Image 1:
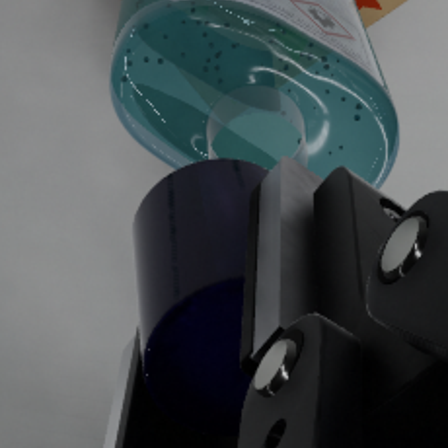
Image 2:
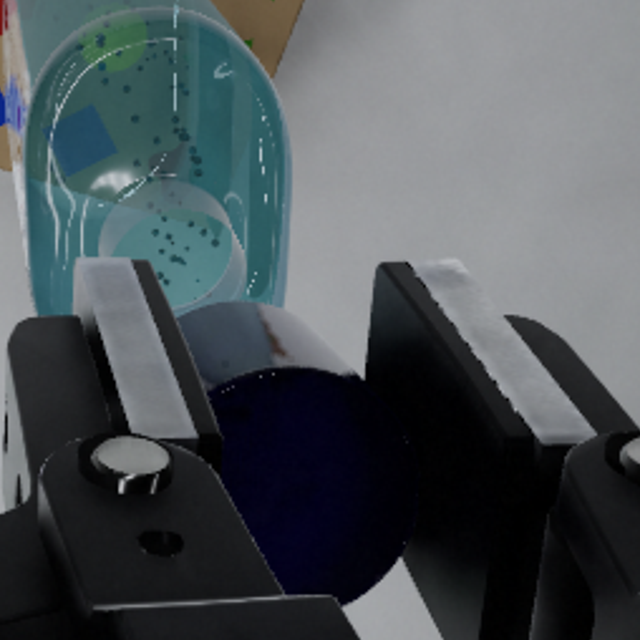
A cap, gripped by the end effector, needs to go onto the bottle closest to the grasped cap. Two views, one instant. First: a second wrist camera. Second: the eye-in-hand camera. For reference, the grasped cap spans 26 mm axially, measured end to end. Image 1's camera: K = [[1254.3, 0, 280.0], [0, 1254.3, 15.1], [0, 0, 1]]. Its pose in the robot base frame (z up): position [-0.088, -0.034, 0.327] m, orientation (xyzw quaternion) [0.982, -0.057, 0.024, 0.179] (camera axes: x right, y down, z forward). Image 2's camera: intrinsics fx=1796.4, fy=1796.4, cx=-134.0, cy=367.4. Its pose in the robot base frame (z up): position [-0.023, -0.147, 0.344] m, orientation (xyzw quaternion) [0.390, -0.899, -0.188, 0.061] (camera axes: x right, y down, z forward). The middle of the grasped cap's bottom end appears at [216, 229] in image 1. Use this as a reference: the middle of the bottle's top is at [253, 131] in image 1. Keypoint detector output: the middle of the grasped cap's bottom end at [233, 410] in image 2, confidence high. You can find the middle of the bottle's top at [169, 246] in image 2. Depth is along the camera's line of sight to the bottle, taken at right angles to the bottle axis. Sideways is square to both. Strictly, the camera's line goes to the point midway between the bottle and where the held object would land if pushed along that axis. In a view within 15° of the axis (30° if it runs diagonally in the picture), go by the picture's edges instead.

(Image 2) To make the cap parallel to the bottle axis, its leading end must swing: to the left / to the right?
Right
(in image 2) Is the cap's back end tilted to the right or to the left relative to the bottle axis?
Right
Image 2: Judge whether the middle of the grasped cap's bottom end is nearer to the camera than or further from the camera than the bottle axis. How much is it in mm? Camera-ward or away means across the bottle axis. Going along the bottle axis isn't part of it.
Further, 7 mm
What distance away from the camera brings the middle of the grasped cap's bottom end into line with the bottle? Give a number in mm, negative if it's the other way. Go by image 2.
-7
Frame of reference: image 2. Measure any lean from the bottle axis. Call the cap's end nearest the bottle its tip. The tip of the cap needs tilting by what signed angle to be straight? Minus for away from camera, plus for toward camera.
+7°
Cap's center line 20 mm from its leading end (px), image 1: [236, 326]
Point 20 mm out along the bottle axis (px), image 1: [260, 192]
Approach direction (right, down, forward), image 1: [-0.07, -0.35, 0.94]
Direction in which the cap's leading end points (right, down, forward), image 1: [-0.16, -0.42, 0.89]
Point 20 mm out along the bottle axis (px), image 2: [192, 308]
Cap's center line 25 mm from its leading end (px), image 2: [282, 494]
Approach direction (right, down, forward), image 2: [0.04, -0.39, 0.92]
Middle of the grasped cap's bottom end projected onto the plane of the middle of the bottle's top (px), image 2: [190, 296]
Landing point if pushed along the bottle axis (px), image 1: [212, 124]
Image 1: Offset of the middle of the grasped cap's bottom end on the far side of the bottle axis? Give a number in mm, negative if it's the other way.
-2
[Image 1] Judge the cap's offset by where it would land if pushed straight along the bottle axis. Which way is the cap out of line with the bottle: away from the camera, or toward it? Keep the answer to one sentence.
It is out of line toward the camera.
